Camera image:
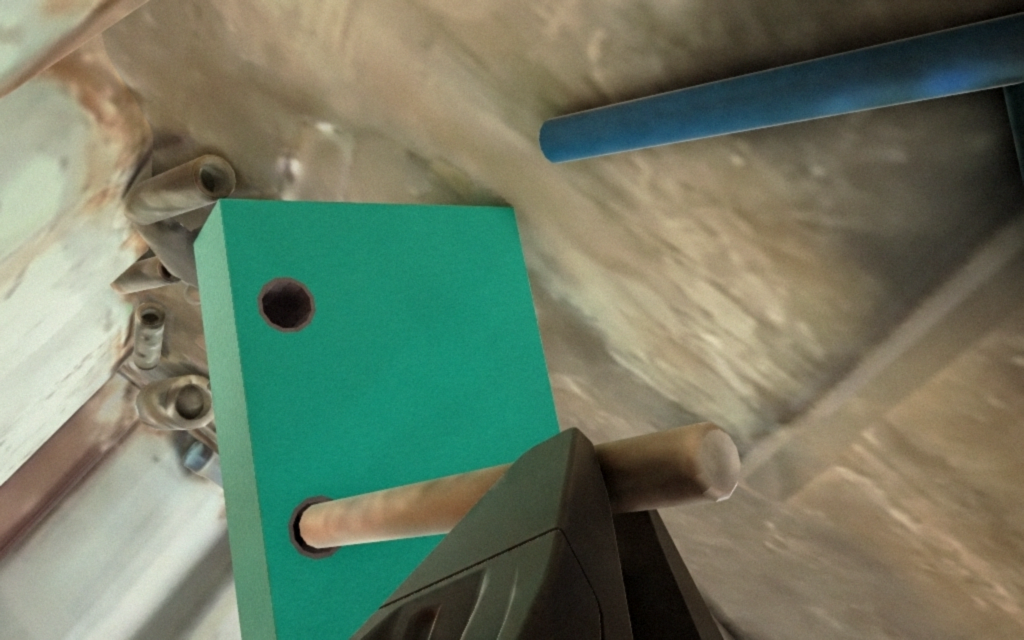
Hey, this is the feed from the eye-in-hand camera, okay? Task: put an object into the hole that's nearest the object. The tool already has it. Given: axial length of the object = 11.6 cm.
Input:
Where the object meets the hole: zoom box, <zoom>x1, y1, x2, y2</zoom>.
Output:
<zoom>170, 420, 380, 630</zoom>
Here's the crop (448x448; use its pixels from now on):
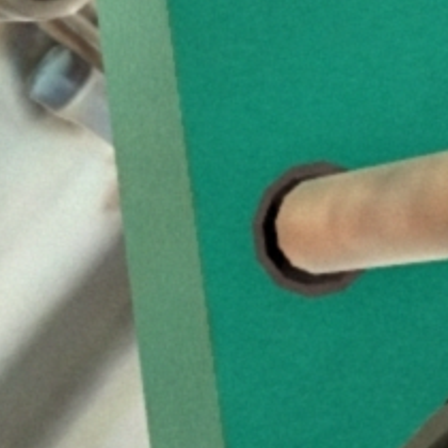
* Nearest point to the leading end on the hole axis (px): (384, 215)
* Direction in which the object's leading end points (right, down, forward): [-0.61, 0.26, 0.74]
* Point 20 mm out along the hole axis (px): (375, 217)
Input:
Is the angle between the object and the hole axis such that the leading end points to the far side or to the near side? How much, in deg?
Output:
7 deg to the near side
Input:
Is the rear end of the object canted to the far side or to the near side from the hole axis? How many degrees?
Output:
7 deg to the far side
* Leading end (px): (314, 226)
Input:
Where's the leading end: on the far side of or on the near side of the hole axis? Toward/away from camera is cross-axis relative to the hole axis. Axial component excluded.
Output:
Near side
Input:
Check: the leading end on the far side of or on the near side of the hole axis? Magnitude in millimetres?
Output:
8 mm to the near side
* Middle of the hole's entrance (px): (317, 228)
